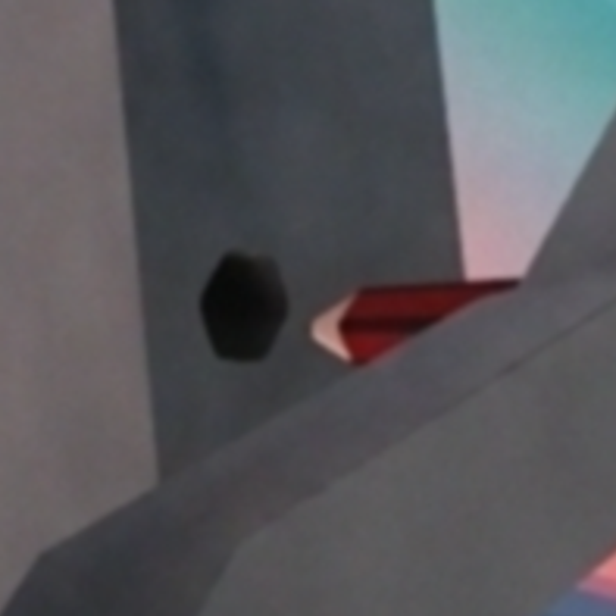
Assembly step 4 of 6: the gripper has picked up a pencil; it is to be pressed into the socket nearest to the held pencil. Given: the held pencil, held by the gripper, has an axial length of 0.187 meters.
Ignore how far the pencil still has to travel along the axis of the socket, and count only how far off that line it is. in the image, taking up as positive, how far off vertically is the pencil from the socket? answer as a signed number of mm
-2.3 mm

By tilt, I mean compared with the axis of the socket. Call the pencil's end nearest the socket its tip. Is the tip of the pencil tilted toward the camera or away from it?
away

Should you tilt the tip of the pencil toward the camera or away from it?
toward

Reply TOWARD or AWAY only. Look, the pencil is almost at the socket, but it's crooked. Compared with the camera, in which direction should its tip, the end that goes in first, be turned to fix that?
TOWARD
